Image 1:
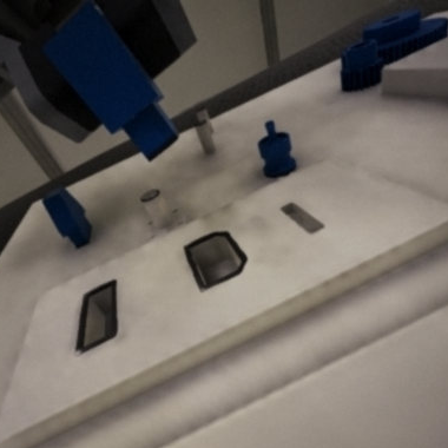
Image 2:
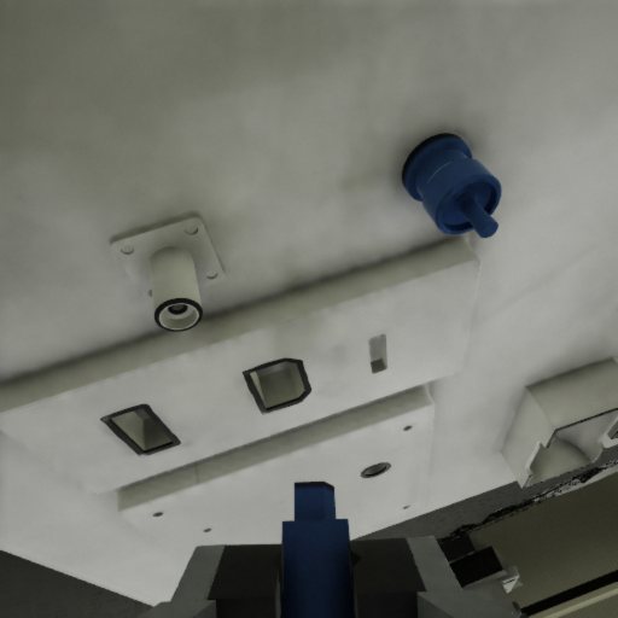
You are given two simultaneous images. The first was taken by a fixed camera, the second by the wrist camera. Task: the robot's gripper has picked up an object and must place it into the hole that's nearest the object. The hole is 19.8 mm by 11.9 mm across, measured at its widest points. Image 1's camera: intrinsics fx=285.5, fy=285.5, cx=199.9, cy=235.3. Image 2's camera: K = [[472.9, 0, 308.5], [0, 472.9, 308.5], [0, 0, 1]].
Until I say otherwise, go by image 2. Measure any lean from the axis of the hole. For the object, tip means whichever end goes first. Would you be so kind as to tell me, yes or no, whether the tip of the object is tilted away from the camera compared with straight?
Yes

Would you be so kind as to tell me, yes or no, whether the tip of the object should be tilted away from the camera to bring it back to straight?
No

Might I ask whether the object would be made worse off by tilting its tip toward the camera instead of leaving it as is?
No

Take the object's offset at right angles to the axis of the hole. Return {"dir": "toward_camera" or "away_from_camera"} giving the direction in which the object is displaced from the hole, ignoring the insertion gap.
{"dir": "toward_camera"}

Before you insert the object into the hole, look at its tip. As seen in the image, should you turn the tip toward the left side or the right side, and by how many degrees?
The left side, 13.7 degrees

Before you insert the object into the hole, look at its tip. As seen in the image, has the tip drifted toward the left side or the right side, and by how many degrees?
The right side, 13.7 degrees

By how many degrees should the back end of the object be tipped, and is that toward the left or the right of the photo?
13.7°, toward the right.

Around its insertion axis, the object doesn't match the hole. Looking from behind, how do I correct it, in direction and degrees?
Counter-clockwise by 8.2°
